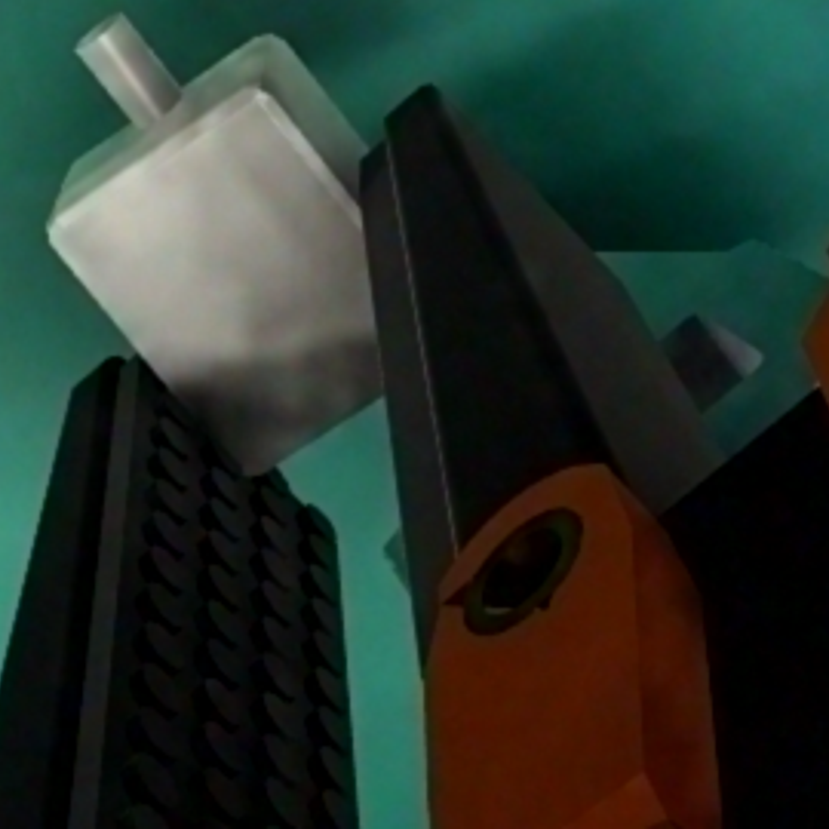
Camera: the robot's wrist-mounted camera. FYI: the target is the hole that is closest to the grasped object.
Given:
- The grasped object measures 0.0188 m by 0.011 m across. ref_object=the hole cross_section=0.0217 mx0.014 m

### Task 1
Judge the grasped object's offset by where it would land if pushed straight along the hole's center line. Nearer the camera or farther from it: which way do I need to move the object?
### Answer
Farther from it.
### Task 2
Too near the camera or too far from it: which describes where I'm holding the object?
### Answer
Too near the camera.
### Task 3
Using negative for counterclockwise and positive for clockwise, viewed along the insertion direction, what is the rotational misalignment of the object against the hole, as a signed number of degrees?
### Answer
+19°
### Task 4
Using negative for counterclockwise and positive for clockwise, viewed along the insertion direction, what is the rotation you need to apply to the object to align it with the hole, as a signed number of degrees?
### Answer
-19°
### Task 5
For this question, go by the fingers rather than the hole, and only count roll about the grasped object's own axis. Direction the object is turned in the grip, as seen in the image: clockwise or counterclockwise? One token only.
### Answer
clockwise
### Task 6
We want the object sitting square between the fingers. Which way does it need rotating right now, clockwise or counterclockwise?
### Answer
It needs rotating counterclockwise, by 5°.
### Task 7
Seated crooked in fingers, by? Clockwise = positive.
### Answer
+5°
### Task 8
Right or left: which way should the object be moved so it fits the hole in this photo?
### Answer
right
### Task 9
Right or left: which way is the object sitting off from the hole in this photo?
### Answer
left
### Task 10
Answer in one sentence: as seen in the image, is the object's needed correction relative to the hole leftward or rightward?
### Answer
Its needed correction is rightward.
